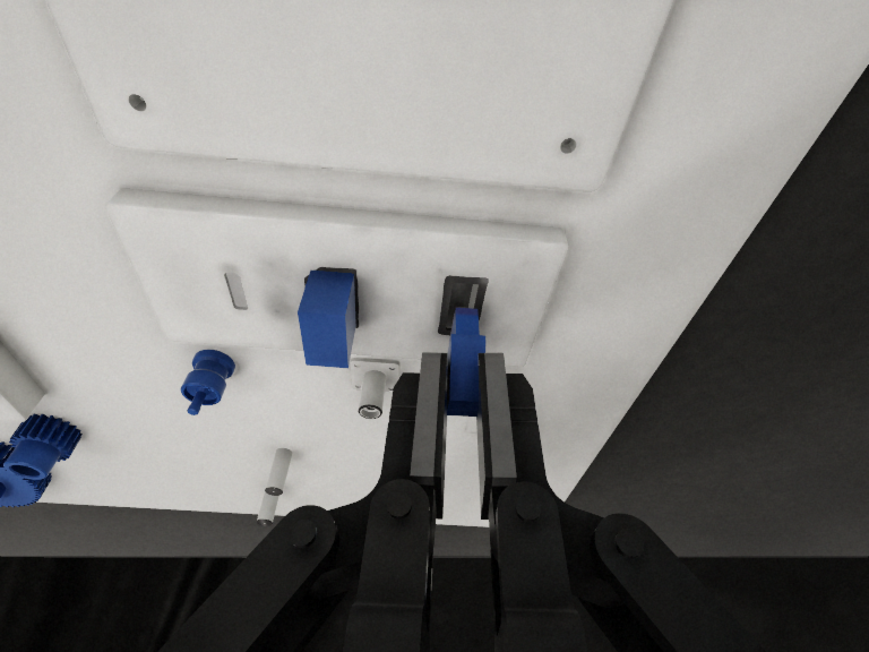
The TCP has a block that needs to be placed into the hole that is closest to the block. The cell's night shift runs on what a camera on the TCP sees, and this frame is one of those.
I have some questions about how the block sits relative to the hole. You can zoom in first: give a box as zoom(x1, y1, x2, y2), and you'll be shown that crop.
zoom(350, 210, 550, 410)
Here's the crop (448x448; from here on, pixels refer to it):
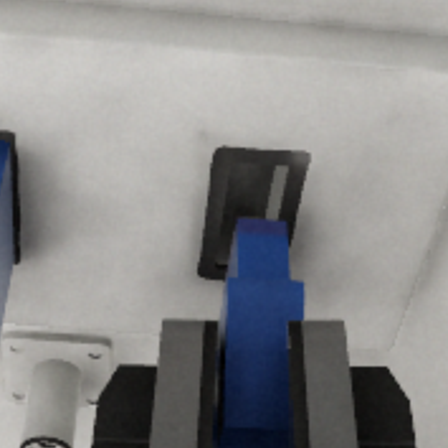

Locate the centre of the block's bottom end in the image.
(252,260)

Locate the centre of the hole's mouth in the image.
(250,219)

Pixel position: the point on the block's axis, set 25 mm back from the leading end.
(256,433)

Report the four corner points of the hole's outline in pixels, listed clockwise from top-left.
(230,161), (290,166), (267,272), (213,268)

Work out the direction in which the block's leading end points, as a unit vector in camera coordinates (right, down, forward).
[0.02, -0.83, 0.56]

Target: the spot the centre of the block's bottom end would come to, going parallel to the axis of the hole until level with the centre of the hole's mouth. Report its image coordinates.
(252,251)

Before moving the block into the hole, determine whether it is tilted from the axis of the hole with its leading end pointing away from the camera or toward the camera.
Toward

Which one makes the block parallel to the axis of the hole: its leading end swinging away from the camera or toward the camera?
Away

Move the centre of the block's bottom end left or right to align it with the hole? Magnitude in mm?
Left, 0.2 mm

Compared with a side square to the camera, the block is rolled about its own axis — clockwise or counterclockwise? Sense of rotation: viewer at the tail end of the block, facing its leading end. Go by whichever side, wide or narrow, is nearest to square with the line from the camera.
Clockwise

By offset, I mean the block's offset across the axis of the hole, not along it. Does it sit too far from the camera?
Yes.
